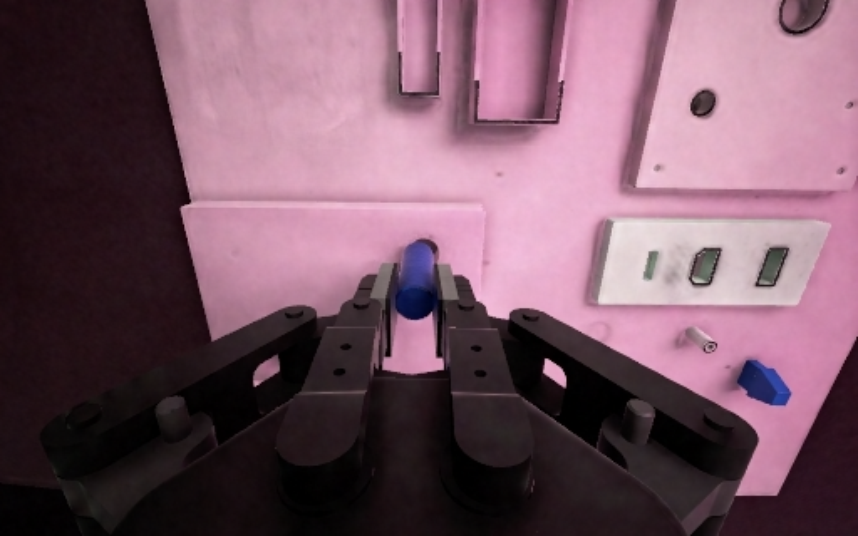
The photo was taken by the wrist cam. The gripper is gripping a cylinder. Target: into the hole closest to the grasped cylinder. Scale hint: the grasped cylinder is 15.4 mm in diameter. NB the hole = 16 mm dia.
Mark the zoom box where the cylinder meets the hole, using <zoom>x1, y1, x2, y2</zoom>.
<zoom>330, 170, 500, 340</zoom>
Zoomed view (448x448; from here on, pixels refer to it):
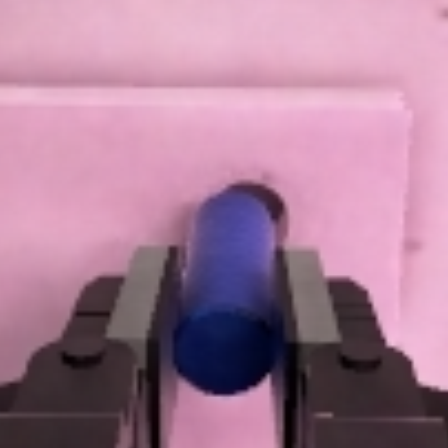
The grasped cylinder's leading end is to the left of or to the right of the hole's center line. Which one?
Left
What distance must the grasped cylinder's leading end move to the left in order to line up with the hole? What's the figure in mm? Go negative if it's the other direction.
-3
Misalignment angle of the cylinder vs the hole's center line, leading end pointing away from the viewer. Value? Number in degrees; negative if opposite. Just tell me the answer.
-2
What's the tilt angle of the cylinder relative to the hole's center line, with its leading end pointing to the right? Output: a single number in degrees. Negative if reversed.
0
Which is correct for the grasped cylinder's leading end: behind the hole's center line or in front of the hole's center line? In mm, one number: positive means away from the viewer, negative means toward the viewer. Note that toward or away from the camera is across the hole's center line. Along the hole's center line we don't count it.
0
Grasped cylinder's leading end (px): x=232, y=227
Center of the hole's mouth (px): x=247, y=222
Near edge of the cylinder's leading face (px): x=234, y=189
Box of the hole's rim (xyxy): [205, 183, 288, 260]
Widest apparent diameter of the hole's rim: 84 px
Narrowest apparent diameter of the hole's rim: 77 px
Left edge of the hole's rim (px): x=205, y=219
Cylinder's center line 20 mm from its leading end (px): x=229, y=271
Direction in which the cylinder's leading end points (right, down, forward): [0.00, -0.41, 0.91]
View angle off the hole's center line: 20°
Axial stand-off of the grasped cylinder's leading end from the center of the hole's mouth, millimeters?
Can't tell exactly at this size: probably 0 to 10 mm. A closer look would settle it.
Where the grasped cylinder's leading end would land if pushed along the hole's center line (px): x=232, y=221
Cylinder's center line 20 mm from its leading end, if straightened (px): x=229, y=267
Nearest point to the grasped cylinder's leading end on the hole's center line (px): x=246, y=228
